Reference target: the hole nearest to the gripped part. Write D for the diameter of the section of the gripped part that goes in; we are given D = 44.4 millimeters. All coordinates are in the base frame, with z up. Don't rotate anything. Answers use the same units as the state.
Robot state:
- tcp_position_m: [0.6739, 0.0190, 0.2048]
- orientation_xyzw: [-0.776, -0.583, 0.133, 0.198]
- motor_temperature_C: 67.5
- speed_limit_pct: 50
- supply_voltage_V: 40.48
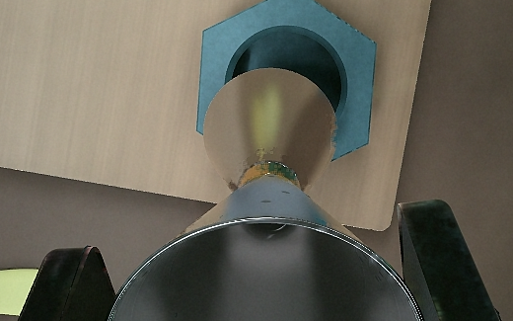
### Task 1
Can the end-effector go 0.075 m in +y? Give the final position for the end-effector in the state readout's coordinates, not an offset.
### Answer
[0.6739, 0.0940, 0.2048]
